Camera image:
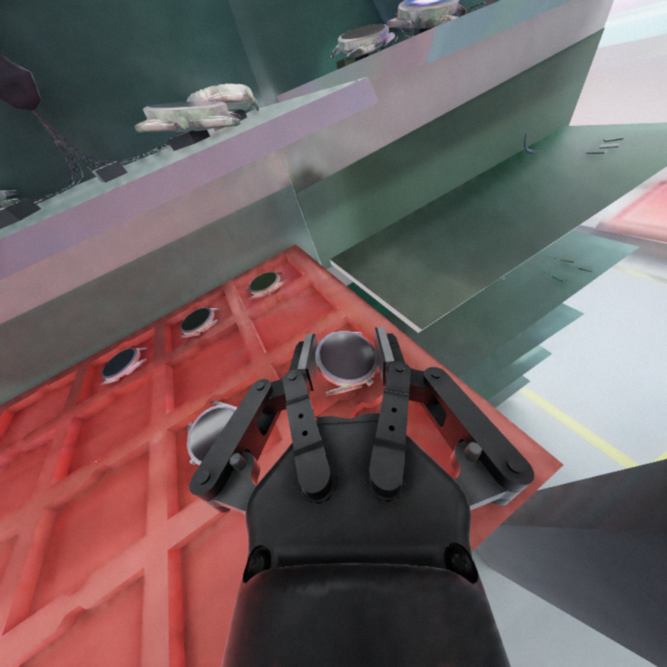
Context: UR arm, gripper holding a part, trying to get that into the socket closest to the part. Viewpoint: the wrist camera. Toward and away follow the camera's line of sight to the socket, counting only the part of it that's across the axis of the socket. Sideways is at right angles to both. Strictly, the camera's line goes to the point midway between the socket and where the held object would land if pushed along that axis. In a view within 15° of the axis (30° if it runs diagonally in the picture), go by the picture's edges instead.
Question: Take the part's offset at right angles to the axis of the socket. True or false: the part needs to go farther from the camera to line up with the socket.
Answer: True

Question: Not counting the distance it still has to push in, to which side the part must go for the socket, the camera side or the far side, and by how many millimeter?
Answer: To the far side, 22.2 mm.

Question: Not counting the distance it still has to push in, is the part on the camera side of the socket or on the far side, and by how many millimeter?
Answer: On the camera side, 22.2 mm.

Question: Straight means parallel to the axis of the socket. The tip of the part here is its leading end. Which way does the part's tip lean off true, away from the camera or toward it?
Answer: Away

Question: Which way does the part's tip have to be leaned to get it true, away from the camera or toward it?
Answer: Toward

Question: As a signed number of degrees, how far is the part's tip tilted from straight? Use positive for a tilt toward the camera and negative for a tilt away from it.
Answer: -9°

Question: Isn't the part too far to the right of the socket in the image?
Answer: Yes

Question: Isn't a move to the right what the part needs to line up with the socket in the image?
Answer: No

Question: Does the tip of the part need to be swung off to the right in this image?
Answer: Yes.

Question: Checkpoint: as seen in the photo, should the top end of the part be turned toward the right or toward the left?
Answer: left

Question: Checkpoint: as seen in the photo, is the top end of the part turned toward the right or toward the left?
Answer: right
